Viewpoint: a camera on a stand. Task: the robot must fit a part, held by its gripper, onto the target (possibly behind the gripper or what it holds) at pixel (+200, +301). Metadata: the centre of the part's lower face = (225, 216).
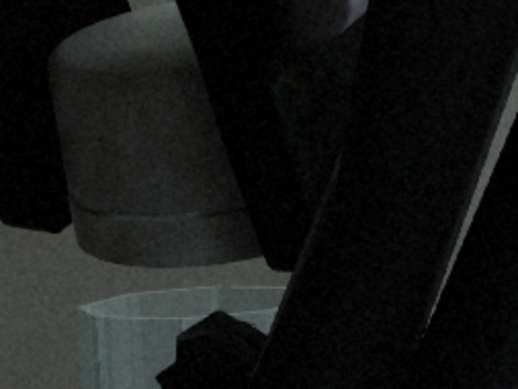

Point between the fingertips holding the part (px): (223, 207)
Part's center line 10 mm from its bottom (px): (210, 124)
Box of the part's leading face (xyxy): [76, 167, 373, 269]
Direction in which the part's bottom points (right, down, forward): [0.15, 0.93, 0.33]
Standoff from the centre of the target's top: 9 mm
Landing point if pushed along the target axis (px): (229, 299)
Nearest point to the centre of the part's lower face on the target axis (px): (196, 218)

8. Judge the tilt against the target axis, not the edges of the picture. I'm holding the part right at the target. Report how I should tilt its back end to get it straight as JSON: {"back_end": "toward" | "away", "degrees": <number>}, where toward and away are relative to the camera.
{"back_end": "away", "degrees": 12.1}

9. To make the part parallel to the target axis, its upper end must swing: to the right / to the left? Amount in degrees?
Right, 5.9 degrees

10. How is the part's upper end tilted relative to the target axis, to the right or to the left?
Left

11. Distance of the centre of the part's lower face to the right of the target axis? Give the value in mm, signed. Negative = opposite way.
3
